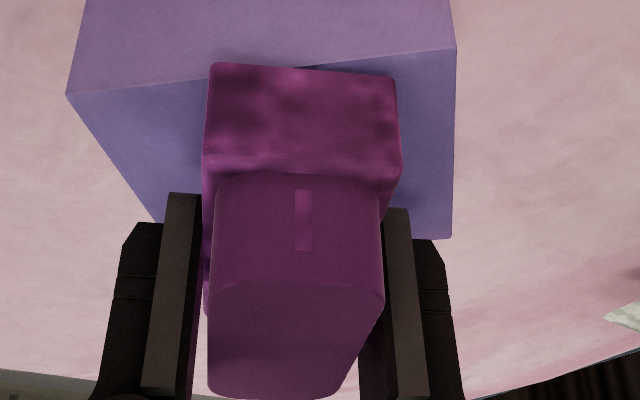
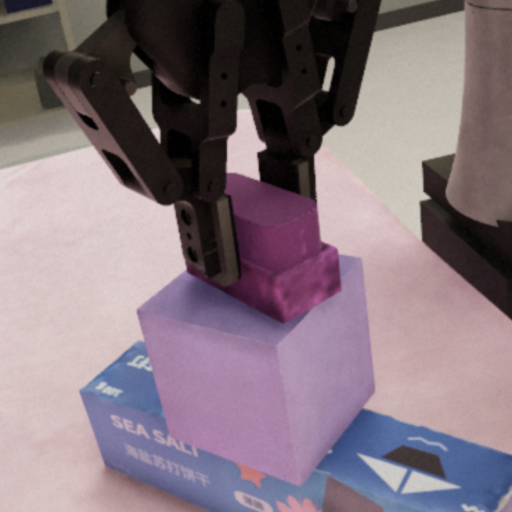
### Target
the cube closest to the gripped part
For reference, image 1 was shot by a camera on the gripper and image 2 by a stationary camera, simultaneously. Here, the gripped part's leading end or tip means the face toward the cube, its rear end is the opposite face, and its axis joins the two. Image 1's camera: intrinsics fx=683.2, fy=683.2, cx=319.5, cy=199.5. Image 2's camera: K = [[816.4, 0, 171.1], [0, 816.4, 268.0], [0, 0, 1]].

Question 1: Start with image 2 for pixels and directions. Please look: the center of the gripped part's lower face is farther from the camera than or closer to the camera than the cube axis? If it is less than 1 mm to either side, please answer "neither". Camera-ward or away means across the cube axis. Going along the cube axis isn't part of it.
closer

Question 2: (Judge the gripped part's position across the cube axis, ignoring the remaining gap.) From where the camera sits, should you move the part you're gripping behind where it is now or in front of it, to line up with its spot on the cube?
Behind

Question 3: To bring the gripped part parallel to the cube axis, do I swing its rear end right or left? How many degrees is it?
left, 0.8°

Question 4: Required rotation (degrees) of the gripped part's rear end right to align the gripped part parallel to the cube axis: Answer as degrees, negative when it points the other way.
-0.8

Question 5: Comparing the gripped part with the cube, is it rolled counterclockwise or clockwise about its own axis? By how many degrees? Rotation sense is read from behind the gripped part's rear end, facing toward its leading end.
clockwise, 16.7°

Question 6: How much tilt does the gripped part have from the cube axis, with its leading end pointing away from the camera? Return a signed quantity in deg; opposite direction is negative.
1.4

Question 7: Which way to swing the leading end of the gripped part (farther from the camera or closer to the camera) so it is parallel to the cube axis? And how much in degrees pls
closer, 1.4°
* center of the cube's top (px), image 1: (287, 180)
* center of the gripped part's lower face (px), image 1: (286, 175)
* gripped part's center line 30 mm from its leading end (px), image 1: (284, 314)
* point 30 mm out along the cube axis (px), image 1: (285, 314)
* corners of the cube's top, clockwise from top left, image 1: (52, 93), (459, 48), (453, 241), (182, 262)
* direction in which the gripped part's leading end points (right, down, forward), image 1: [-0.01, -0.85, 0.53]
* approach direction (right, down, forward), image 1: [-0.01, -0.86, 0.51]
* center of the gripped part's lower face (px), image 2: (260, 280)
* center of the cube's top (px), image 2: (249, 282)
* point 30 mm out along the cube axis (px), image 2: (238, 217)
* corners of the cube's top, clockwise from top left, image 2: (132, 309), (228, 234), (366, 256), (277, 345)
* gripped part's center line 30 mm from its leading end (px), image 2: (250, 214)
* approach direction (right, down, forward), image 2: [0.19, 0.87, 0.46]
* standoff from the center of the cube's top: 2.8 mm
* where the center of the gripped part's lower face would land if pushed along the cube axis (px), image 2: (261, 286)
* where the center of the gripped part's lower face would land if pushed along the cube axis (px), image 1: (286, 163)

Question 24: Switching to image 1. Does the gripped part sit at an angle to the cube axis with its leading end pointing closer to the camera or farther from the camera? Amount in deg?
farther, 1.6°
